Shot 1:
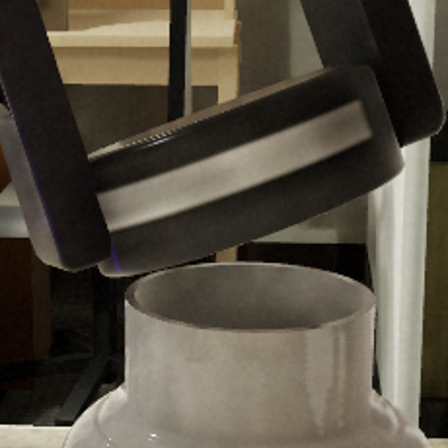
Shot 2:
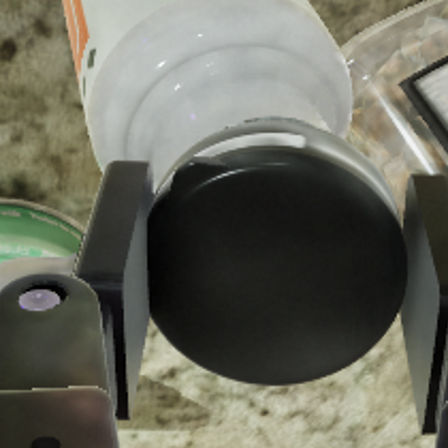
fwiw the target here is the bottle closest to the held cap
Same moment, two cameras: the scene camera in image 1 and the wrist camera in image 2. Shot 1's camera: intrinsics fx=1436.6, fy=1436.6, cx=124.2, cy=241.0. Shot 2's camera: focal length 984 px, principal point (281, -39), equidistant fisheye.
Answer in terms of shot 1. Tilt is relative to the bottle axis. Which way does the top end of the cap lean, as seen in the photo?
Left
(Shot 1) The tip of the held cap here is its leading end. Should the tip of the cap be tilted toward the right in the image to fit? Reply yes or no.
no
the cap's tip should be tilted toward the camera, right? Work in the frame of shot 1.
no
